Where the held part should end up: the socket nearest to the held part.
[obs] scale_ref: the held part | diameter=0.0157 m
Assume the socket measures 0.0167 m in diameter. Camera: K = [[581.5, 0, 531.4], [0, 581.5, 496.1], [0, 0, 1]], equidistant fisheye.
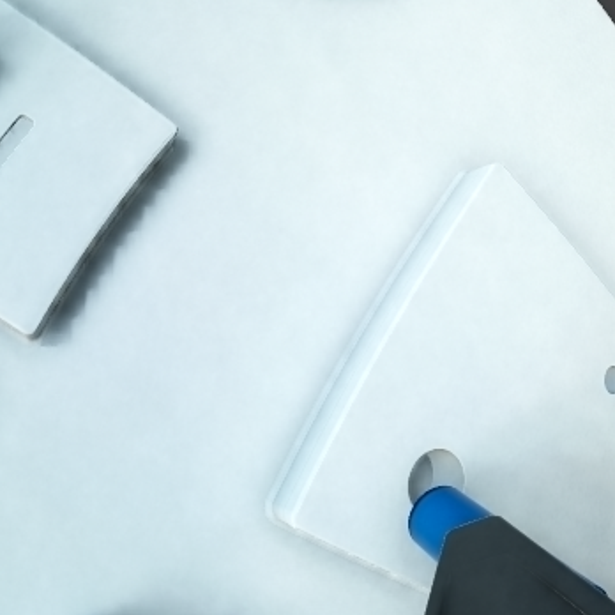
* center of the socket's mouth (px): (437, 483)
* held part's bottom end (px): (438, 517)
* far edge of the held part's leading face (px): (464, 524)
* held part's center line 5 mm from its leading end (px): (448, 525)
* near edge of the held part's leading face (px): (409, 509)
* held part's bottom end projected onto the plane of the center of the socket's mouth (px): (419, 511)

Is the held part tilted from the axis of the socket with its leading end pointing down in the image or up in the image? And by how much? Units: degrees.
13° up

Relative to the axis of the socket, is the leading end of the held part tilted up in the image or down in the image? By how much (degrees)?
13° up

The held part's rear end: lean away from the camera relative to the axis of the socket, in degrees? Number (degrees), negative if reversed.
-3

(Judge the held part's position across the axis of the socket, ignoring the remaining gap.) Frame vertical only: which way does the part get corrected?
Toward the top

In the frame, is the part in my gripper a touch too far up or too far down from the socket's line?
down

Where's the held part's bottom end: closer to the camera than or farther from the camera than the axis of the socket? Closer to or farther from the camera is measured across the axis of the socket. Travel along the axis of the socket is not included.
closer

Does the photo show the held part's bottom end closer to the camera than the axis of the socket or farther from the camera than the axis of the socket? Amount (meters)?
0.003 m closer
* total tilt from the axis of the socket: 13°
